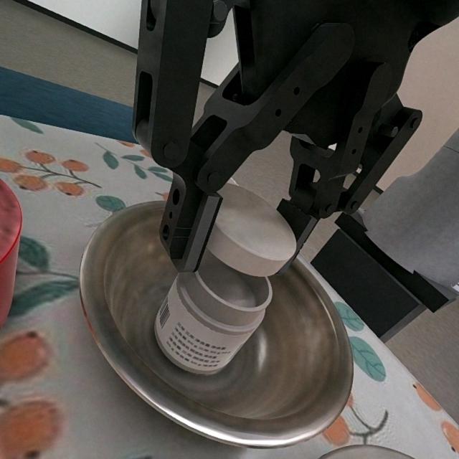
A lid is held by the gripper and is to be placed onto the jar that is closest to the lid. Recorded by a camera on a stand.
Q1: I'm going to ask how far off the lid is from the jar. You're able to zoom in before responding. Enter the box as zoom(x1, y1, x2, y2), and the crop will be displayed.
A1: zoom(120, 150, 300, 330)
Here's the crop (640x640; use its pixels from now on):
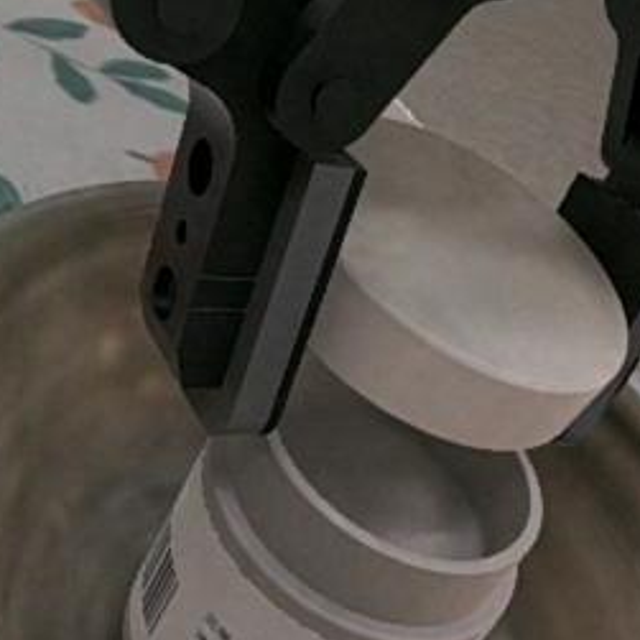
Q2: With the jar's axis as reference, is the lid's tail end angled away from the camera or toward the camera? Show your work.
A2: If it were straight, the lid would be seen about 61° from end-on
It's seen about 59° from end-on
Its tail end leans 61 - 59 = 2° toward the camera, so its lower end points away from the camera
So: Toward
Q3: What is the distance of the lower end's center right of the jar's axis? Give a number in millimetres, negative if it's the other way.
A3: -8.2
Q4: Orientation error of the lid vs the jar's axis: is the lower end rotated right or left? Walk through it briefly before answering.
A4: Lower end at (424, 301)
10 mm back along its center line: (463, 250)
If it were straight, that would be at (458, 245)
The difference has a component of 6.3 px right
At about 7.54 px/mm, that's 6.3 / 7.54 = 0.8 mm
Its tail end leans asin(0.8 / 10) = 5° that way, so its lower end points left
So: Left
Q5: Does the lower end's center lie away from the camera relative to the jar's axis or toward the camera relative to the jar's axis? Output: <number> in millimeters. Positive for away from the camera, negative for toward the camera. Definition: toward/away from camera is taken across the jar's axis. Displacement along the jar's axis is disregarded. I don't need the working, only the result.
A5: 9.2
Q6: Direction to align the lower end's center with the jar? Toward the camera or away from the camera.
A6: Toward
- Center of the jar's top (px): (406, 442)
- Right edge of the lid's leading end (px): (574, 412)
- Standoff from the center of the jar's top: 14.9 mm
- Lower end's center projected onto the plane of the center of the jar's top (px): (377, 379)
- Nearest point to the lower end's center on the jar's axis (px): (458, 363)
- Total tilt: 6°
